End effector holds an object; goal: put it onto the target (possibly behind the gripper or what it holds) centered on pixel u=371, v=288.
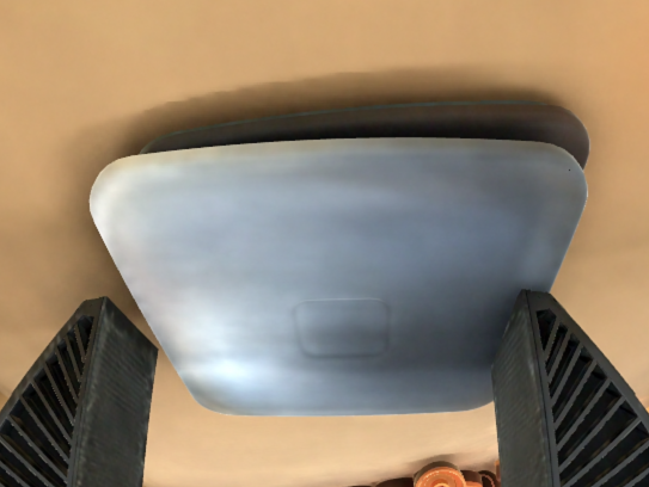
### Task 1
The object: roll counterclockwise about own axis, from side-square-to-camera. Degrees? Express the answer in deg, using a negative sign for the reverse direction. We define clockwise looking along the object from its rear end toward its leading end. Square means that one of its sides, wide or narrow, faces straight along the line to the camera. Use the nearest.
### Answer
2.0
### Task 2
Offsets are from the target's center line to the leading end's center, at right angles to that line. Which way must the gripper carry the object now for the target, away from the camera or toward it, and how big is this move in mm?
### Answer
Away from the camera, 1.0 mm.
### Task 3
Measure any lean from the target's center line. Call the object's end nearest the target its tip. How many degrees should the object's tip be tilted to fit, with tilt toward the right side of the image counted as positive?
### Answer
-5.2°
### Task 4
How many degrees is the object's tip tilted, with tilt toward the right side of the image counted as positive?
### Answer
5.2°
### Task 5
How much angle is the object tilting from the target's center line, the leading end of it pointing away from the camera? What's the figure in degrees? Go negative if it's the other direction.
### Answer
4.6
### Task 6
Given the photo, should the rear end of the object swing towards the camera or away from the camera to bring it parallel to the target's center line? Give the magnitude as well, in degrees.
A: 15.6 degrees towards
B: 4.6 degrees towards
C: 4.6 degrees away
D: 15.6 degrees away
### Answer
C
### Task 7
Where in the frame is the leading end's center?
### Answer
[342, 317]
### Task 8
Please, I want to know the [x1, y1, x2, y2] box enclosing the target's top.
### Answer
[112, 121, 608, 386]
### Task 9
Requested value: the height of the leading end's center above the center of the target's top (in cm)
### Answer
0.63 cm
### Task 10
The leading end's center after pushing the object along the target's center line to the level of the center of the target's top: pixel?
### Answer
[338, 290]
